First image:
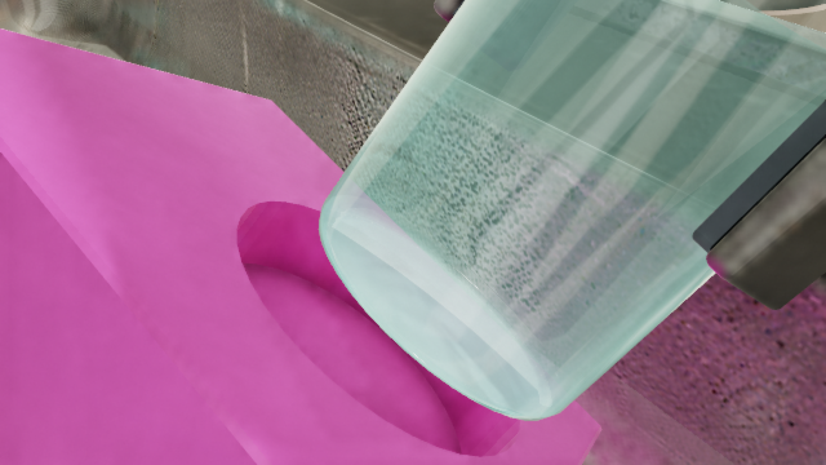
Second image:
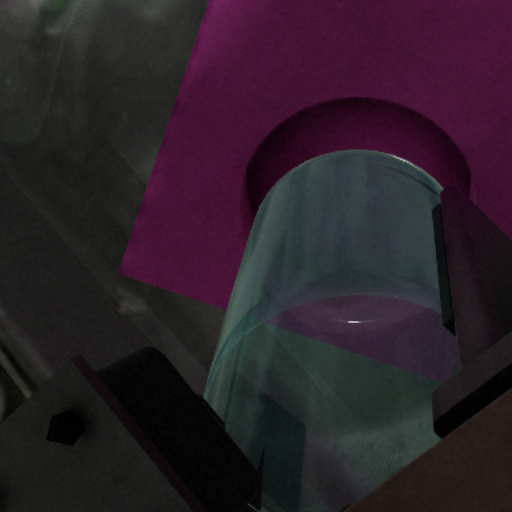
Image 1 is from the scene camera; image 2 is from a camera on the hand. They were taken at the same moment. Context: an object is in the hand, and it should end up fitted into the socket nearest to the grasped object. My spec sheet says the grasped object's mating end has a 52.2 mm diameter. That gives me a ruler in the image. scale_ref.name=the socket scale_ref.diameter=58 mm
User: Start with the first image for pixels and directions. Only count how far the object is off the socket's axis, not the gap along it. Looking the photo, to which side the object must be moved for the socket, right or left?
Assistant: Left
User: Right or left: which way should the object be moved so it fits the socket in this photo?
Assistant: left
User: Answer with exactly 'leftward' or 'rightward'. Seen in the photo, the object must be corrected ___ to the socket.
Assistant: leftward
